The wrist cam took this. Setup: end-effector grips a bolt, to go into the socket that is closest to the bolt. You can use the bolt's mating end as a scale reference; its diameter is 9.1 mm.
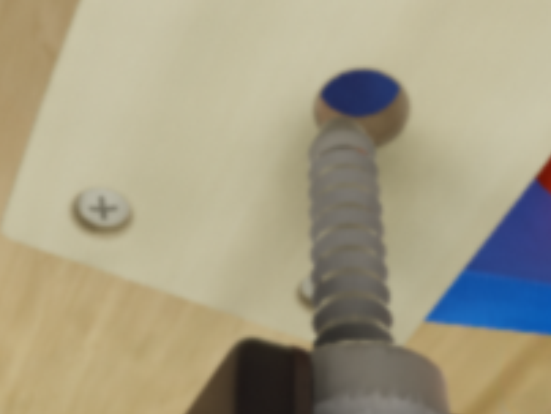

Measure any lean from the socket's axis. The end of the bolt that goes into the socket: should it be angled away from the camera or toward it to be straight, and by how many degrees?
Away from the camera, 9.6°

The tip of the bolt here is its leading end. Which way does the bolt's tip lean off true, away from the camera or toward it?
Toward

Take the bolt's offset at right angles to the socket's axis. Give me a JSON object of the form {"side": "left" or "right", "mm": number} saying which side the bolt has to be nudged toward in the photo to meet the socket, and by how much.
{"side": "right", "mm": 3.1}

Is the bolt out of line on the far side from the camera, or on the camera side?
On the far side from the camera, 1.5 mm.
